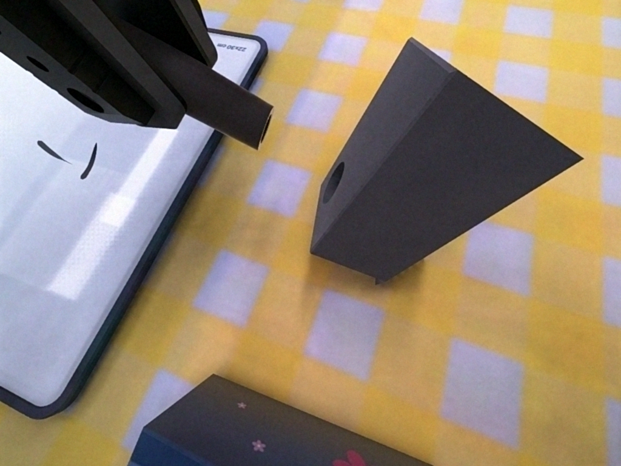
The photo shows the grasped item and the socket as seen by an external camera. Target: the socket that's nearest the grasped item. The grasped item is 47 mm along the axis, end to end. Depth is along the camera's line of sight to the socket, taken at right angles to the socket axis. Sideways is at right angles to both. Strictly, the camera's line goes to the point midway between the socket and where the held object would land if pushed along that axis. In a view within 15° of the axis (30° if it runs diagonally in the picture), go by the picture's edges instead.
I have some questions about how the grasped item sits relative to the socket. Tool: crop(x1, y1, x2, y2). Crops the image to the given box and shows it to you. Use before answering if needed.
crop(100, 20, 440, 360)
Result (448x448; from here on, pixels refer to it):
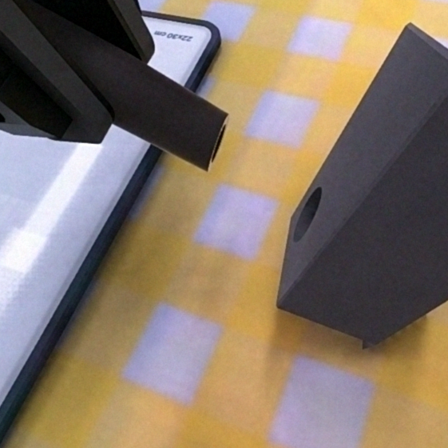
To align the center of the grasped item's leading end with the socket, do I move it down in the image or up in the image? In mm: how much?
Down, 6.6 mm
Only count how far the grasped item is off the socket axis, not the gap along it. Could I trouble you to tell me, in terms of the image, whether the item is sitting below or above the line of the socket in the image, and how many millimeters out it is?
Above, 6.6 mm
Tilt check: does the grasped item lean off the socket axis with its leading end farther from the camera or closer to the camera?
Farther
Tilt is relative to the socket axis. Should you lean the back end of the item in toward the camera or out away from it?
away
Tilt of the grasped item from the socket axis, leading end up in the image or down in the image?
Down
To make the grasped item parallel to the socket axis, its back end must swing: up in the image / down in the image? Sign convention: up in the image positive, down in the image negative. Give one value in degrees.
-2.0
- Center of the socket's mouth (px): (306, 214)
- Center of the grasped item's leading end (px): (220, 144)
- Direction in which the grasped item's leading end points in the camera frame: [0.88, 0.36, 0.31]
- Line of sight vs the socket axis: 77.0 degrees
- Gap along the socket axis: 27.9 mm
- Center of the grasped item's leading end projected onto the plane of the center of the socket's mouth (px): (315, 191)
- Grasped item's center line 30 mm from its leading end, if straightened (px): (97, 83)
